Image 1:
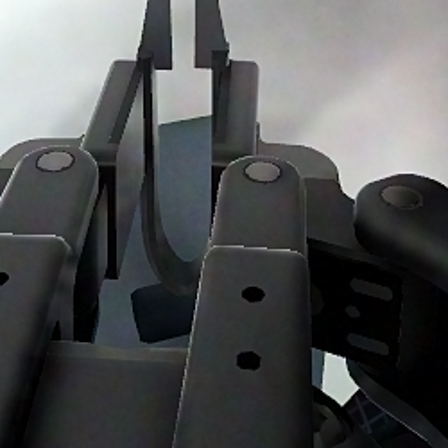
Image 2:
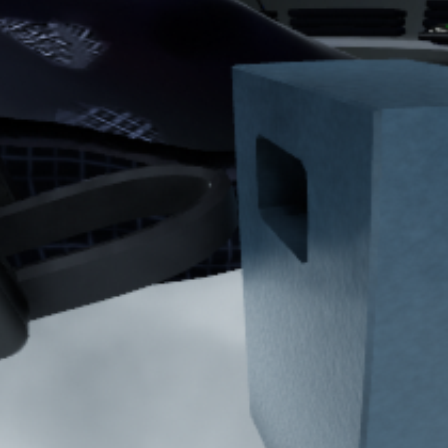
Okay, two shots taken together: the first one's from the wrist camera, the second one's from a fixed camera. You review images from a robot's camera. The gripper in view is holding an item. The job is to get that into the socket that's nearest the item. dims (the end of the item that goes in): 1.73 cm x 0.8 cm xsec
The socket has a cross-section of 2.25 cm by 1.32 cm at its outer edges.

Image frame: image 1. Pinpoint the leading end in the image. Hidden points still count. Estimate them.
(186, 284)
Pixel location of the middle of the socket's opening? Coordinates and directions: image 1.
(186, 304)
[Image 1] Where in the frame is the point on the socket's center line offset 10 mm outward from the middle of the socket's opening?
(186, 270)
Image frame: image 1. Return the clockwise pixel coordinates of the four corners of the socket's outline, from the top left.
(127, 290), (229, 266), (247, 319), (139, 346)
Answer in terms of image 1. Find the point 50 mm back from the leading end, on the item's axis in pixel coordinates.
(183, 65)
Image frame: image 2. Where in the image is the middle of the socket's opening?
(279, 193)
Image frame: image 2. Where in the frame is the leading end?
(233, 197)
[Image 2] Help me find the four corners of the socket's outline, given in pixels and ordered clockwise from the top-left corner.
(254, 131), (307, 164), (308, 270), (258, 214)
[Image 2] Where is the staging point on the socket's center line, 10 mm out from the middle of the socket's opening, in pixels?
(206, 202)
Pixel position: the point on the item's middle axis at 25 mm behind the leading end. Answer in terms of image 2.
(50, 249)
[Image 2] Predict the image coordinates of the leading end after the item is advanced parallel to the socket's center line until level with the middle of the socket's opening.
(279, 192)
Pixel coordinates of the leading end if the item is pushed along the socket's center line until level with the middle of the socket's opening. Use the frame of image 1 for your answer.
(186, 305)
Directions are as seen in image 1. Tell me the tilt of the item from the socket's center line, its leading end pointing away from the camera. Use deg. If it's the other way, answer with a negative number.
-9
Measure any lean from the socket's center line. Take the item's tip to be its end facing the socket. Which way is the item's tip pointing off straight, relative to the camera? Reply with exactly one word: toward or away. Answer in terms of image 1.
toward
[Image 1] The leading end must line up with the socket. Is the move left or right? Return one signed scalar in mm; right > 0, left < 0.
0
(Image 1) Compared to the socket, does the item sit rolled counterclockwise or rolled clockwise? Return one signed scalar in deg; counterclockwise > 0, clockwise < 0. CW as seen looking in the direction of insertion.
-20
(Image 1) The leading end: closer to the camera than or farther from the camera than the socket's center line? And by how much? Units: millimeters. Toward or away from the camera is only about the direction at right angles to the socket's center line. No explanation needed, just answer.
0 mm
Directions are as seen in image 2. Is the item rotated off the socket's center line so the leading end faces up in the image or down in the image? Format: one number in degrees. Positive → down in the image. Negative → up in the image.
-8
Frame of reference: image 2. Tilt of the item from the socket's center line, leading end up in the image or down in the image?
up
